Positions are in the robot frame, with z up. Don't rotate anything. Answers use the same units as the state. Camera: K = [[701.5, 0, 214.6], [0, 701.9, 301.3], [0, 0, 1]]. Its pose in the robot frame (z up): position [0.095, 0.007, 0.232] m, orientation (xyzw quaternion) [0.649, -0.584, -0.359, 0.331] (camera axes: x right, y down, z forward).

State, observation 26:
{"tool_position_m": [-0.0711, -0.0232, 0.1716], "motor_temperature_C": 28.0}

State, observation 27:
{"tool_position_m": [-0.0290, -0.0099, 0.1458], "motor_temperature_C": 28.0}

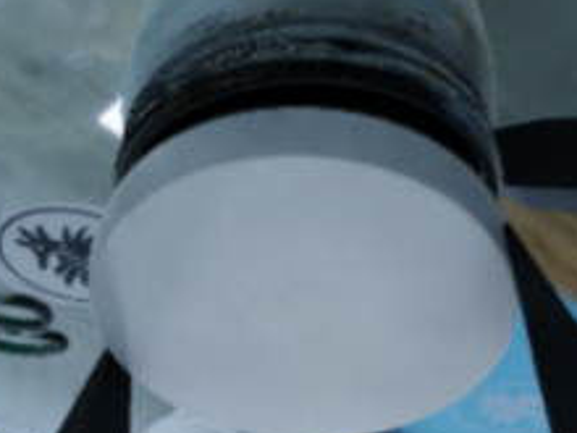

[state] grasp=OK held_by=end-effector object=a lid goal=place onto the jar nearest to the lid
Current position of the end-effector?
[-0.0290, -0.0099, 0.1458]
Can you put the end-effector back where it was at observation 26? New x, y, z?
[-0.0711, -0.0232, 0.1716]
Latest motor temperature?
28.0 C
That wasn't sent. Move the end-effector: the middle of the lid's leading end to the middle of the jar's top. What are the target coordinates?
[-0.0290, -0.0106, 0.1297]
